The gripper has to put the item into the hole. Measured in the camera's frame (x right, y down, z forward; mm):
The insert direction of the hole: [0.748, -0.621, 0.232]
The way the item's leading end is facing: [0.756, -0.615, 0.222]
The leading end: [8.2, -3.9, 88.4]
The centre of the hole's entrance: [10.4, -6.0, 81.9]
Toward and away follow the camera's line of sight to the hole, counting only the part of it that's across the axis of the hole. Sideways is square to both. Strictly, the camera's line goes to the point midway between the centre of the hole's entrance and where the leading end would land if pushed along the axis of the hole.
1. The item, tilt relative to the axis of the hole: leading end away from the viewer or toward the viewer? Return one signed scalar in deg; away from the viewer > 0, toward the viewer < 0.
-1
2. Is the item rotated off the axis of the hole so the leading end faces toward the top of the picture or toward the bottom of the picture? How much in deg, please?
1° down
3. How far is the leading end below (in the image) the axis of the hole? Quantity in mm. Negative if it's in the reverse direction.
0.0
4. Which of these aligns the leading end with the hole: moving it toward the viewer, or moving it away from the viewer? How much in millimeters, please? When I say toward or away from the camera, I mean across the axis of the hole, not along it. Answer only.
7.1 mm toward
